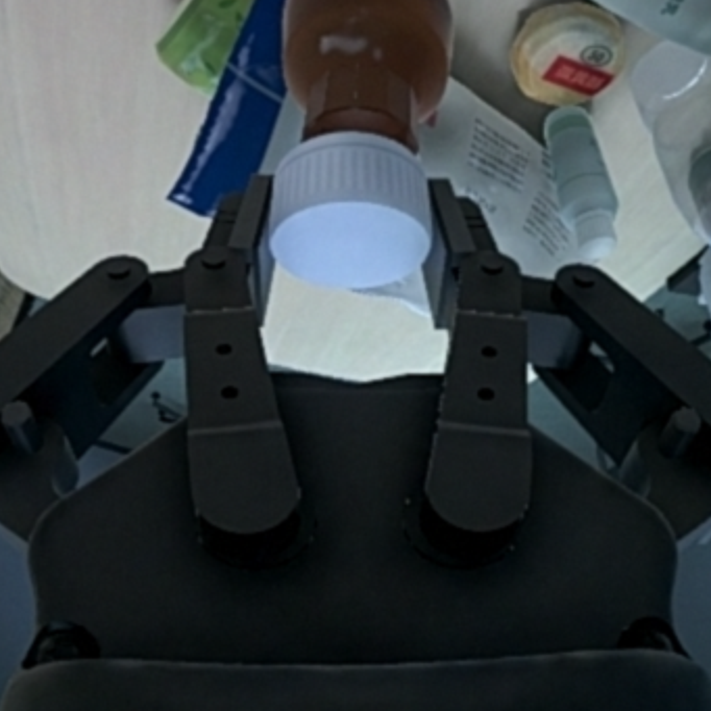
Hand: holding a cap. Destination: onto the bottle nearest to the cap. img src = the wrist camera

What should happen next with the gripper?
Swing the cap's tail end 4° left, pivoting on its leading end. Move the cap 1.5 mm right and 3.1 mm away from the camera. Then slide it straight on.
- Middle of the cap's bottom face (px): (350, 182)
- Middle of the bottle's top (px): (358, 149)
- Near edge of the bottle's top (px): (363, 105)
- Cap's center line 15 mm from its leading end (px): (350, 230)
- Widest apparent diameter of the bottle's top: 118 px
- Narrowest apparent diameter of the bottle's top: 81 px
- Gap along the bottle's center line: 14.9 mm
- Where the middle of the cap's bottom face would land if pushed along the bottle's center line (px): (354, 140)
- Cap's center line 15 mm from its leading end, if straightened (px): (345, 230)
